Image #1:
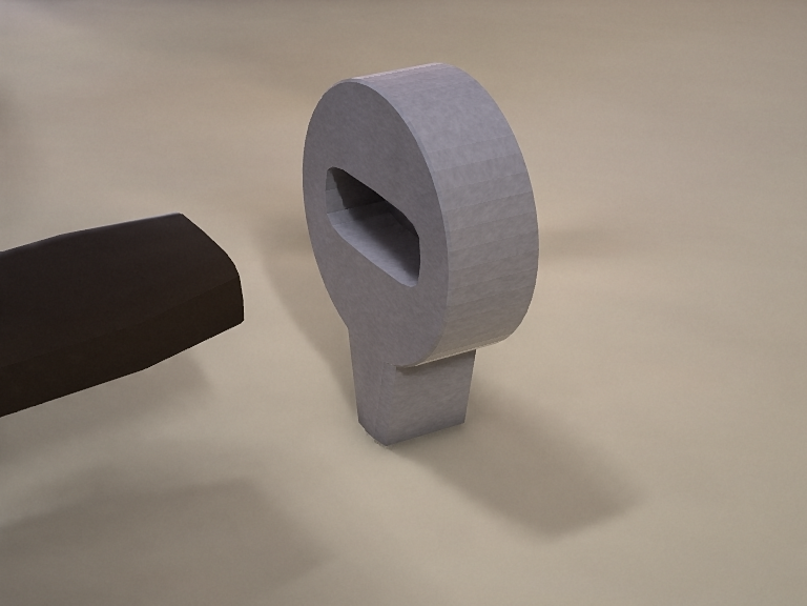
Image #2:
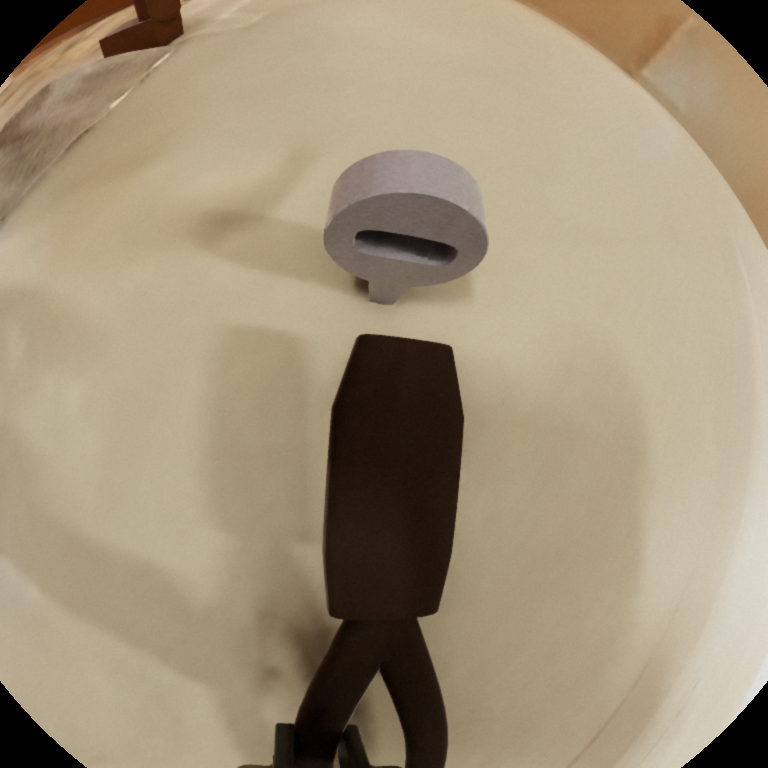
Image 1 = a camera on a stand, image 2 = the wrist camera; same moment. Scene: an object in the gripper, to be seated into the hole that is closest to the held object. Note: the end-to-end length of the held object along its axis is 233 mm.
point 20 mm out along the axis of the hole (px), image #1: [274, 247]
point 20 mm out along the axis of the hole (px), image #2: [404, 302]
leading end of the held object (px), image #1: [209, 265]

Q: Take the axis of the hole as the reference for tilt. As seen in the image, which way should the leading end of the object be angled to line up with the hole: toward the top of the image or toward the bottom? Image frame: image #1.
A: bottom

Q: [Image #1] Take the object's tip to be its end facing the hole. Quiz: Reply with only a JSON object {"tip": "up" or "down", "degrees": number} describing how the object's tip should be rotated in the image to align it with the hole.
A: {"tip": "down", "degrees": 5}
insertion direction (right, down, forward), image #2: [0.05, -0.98, 0.21]
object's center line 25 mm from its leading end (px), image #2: [399, 429]
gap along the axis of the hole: 32.9 mm
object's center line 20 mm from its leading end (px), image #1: [105, 300]
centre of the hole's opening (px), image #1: [370, 225]
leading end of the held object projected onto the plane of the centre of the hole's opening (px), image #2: [406, 249]
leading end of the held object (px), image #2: [403, 342]
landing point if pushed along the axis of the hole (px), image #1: [371, 228]
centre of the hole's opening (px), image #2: [406, 248]

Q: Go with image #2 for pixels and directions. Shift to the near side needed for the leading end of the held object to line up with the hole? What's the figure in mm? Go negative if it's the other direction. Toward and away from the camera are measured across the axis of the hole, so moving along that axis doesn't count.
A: 0.6
